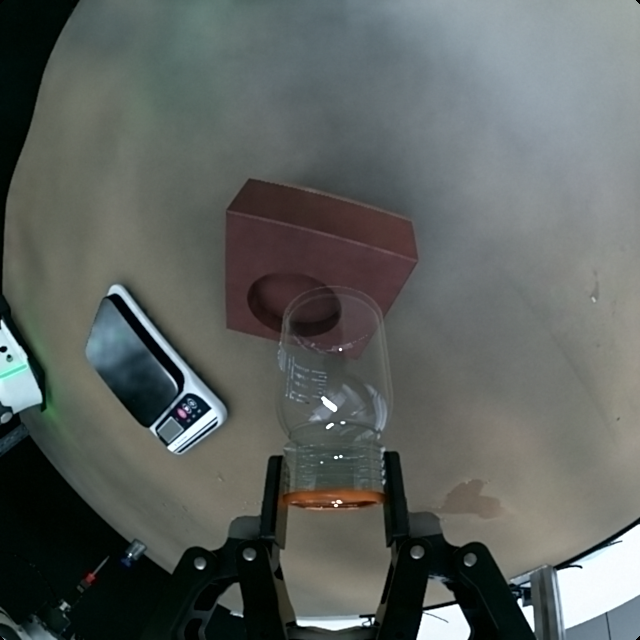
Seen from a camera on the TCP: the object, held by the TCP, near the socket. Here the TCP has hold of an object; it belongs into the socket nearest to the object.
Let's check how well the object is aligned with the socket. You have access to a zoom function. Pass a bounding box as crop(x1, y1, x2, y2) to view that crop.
crop(190, 250, 530, 590)
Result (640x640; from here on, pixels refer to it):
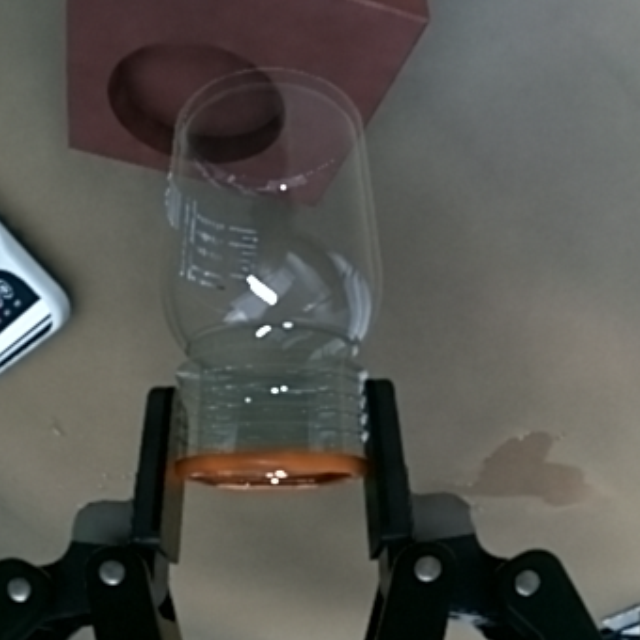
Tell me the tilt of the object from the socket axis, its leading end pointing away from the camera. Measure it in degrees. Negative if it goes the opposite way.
2
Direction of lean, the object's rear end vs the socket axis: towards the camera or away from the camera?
towards
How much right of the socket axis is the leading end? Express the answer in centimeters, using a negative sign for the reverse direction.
2.35
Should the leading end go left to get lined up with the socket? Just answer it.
yes
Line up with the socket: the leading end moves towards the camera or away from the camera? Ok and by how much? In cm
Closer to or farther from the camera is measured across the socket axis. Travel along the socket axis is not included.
0.34 cm away
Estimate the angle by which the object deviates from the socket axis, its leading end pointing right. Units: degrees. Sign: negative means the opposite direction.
-6
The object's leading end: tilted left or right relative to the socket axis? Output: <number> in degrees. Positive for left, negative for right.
6
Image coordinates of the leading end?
[268, 129]
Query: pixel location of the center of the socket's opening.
[194, 109]
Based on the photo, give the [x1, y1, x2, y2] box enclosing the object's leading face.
[180, 64, 356, 180]
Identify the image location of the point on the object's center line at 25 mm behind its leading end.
[269, 198]
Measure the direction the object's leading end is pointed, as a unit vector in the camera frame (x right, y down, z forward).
[0.01, -0.76, 0.65]
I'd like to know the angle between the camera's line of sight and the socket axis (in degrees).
50
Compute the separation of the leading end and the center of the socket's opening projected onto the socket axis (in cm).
0.52
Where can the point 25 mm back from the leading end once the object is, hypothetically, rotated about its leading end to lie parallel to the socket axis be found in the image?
[259, 198]
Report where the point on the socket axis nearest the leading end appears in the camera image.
[191, 121]
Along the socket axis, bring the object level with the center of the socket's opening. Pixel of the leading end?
[270, 116]
